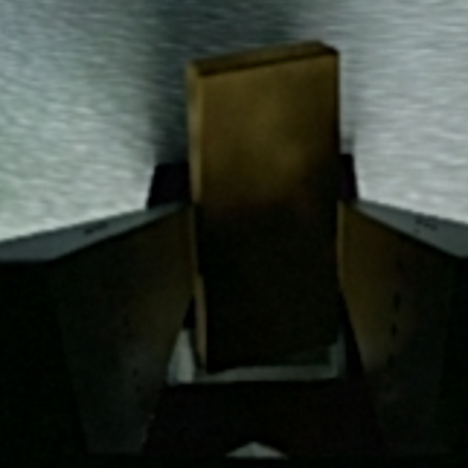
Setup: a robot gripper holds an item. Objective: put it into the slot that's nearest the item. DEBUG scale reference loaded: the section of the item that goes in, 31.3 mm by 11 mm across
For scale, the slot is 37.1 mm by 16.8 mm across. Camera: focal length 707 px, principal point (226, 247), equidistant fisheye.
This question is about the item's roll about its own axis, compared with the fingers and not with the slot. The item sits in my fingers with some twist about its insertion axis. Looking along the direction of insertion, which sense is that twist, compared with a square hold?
Counterclockwise

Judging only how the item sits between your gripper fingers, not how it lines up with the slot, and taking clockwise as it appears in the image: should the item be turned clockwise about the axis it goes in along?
Yes

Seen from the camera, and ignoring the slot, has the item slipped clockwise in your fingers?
No

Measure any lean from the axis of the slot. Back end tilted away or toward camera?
away

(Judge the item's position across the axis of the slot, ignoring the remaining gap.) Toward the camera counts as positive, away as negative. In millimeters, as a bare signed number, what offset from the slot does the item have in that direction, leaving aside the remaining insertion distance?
3

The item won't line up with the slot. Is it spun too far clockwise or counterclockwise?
It's spun 20° too far counterclockwise.

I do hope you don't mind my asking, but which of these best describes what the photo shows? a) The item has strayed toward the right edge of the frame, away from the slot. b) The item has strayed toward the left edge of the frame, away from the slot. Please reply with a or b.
a

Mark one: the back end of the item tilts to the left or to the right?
right

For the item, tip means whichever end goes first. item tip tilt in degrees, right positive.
-2
